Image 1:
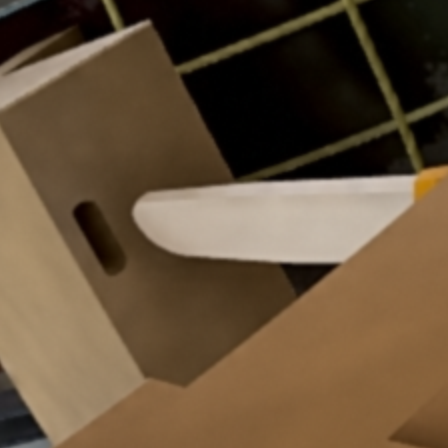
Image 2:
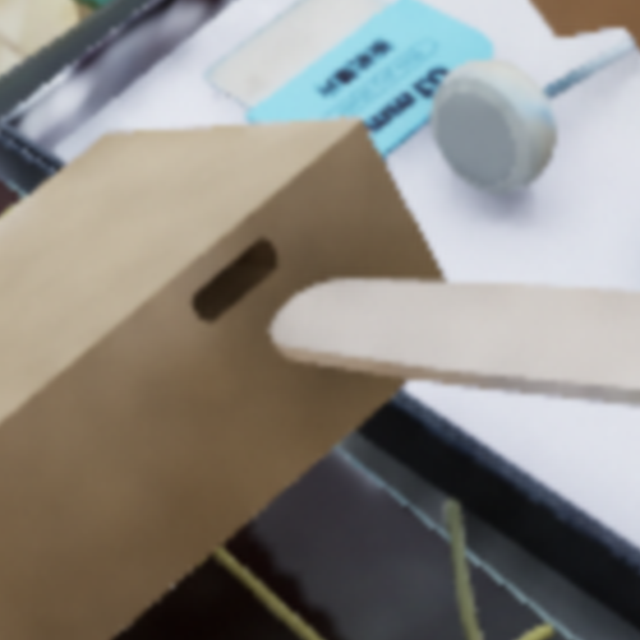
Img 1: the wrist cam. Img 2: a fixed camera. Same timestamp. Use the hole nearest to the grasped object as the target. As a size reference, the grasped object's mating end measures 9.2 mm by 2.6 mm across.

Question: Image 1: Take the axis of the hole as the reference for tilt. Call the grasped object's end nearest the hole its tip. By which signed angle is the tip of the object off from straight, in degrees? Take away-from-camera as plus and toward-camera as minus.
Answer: +3.0°
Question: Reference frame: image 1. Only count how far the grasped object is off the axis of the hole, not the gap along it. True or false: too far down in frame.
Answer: False
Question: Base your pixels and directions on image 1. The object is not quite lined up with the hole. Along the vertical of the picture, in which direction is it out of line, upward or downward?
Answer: Upward
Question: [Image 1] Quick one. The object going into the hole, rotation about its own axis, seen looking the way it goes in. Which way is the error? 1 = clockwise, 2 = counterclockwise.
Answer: 2
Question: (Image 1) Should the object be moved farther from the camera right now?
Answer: No
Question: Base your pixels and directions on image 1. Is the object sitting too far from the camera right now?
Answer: Yes
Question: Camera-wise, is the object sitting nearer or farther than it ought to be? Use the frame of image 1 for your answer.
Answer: farther
